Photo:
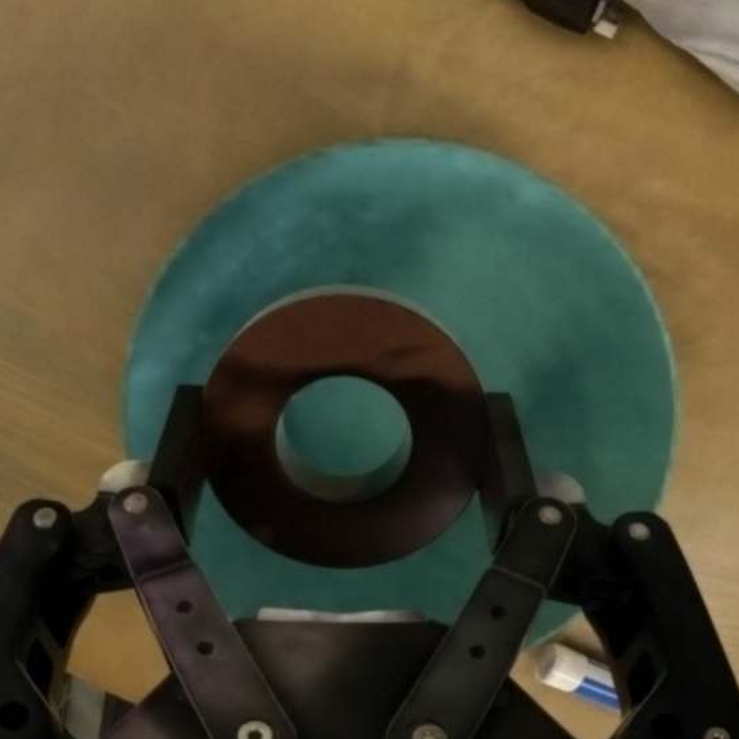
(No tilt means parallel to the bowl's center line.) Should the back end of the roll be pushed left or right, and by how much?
Left, 8°

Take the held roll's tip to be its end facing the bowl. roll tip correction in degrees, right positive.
8

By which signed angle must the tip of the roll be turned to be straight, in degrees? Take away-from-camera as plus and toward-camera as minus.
+2°

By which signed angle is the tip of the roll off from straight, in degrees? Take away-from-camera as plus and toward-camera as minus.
-2°

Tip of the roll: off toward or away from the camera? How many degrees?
Toward, 2°

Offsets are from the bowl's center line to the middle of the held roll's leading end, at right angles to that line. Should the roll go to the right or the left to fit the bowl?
It should go to the right.

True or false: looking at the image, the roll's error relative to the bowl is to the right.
False

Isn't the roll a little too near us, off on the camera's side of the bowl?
Yes
